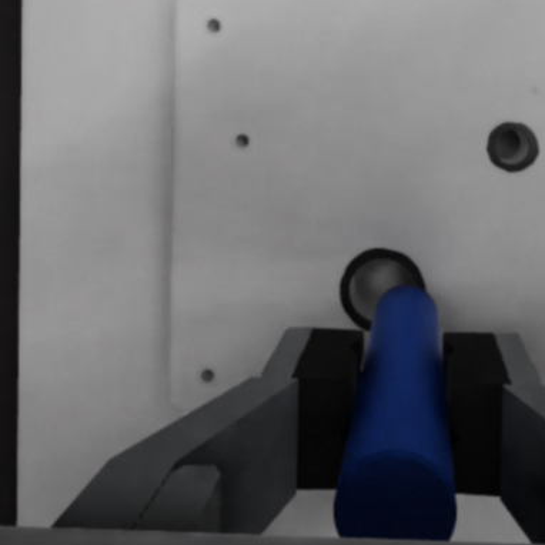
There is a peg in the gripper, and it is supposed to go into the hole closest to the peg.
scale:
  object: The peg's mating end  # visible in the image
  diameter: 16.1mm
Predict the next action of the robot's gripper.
Move the peg 7 mm left and 4 mm towards the camera. Then guide it straight in.
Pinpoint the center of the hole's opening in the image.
(382, 291)
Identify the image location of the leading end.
(406, 315)
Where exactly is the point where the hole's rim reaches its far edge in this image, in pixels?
(378, 325)
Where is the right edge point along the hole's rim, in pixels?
(416, 296)
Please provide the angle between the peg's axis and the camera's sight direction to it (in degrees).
26.9
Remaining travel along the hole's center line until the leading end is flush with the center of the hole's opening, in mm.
2 mm
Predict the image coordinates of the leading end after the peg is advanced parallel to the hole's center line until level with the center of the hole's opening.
(406, 312)
